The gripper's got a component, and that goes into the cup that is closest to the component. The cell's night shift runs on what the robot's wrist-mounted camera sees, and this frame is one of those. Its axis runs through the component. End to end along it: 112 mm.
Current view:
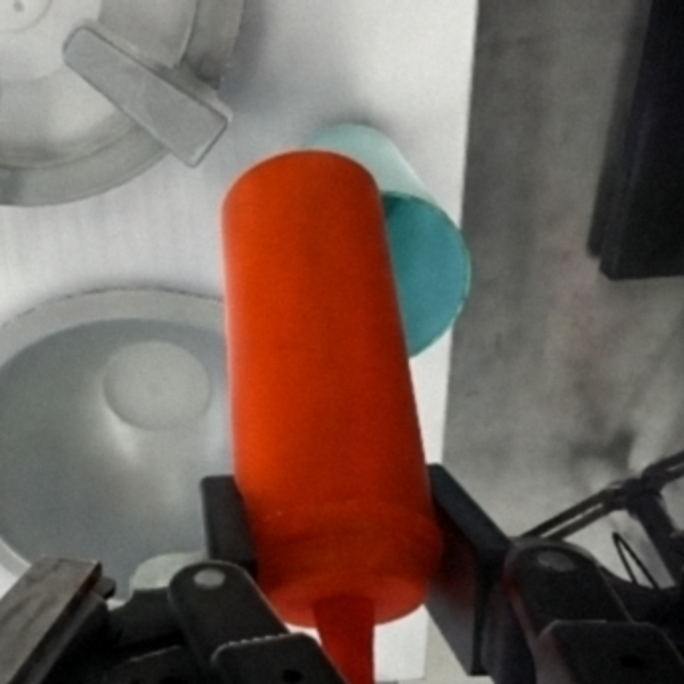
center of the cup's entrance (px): (365, 287)
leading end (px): (298, 209)
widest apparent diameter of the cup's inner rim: 200 px
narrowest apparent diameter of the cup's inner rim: 167 px
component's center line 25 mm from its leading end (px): (308, 295)
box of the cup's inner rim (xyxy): [268, 197, 465, 367]
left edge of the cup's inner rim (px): (270, 308)
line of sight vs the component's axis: 44°
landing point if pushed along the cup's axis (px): (297, 195)
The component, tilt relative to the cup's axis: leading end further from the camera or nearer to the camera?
nearer
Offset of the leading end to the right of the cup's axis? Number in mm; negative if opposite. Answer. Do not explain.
-11
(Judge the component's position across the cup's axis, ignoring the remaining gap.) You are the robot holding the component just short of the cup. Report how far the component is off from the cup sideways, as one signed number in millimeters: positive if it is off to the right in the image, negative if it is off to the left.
-11 mm
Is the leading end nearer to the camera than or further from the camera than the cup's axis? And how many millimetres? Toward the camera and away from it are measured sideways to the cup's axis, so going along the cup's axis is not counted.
27 mm nearer
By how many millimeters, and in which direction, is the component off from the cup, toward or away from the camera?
27 mm toward the camera
